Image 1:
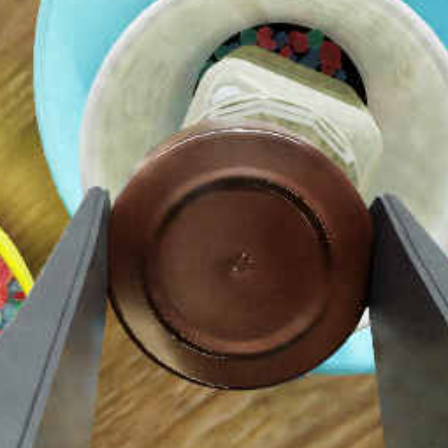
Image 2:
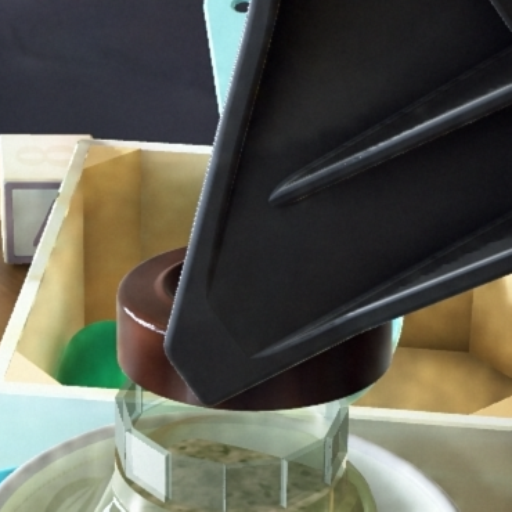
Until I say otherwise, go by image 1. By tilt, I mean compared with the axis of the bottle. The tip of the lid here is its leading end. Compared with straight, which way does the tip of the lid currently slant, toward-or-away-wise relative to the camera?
Away from the camera

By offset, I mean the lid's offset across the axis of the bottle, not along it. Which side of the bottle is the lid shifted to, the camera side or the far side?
The far side, 4.3 mm.

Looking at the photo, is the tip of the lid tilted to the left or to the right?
To the left.

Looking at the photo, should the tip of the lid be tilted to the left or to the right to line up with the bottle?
To the right.

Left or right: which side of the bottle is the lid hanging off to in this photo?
left
